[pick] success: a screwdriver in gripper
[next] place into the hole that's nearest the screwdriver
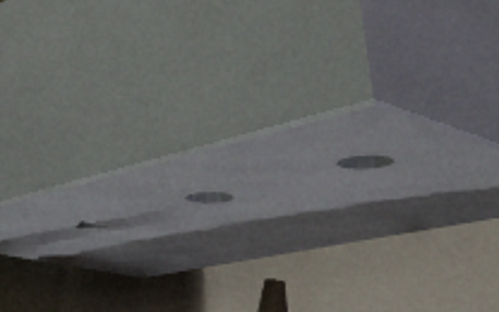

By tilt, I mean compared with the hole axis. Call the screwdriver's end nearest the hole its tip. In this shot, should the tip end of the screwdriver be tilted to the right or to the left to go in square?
It should be tilted to the left.
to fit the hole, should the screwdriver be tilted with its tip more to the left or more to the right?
left
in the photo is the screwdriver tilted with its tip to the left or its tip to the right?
right
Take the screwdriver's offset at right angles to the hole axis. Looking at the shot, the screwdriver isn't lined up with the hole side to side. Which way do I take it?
Left
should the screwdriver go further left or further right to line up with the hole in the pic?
further left
